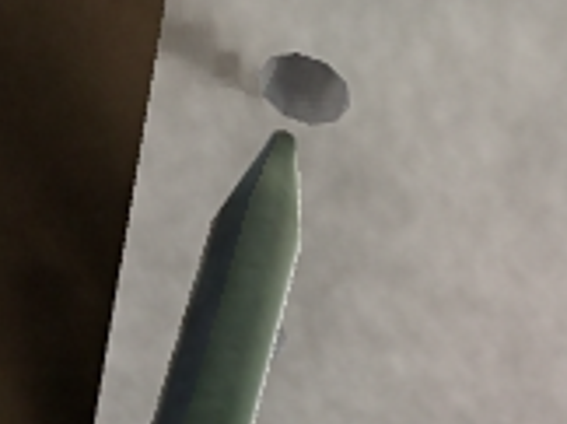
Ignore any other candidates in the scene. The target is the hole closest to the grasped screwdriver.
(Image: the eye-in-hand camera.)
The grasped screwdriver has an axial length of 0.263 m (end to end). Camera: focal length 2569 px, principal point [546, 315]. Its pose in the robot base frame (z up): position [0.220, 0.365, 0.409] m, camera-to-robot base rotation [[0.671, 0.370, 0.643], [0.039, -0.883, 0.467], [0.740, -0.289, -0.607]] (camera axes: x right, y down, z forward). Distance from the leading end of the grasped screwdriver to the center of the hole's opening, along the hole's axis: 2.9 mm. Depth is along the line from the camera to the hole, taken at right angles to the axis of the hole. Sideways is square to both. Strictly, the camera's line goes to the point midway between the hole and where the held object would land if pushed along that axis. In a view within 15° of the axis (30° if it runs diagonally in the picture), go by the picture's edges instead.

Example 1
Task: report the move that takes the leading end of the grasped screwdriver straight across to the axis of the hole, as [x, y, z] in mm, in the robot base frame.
[-1.2, 0.4, 2.1]
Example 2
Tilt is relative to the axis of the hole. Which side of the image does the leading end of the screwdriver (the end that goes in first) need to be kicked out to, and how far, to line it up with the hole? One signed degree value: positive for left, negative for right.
-6°
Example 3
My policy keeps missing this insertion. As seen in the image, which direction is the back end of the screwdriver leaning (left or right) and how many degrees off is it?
Right, 6 degrees
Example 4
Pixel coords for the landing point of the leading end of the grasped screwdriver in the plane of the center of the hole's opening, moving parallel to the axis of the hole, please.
[295, 111]
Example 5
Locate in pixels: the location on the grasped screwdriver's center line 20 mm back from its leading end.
[222, 352]
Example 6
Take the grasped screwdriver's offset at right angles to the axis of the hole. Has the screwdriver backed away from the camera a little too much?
Yes
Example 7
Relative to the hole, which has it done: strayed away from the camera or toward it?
away
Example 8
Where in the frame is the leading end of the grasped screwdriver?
[282, 140]
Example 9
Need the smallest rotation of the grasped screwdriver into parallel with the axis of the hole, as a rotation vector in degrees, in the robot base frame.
[7, -2, -2]
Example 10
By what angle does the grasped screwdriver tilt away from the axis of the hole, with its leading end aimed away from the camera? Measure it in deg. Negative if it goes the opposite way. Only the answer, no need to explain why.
5
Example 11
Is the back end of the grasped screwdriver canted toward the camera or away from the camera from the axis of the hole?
toward
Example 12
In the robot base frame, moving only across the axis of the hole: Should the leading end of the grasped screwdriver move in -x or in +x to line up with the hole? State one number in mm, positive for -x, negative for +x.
1.2
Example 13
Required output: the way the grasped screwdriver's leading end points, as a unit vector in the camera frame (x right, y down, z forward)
[0.12, -0.71, 0.69]
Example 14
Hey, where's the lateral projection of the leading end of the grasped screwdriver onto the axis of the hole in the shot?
[291, 118]
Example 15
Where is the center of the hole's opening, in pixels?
[304, 89]
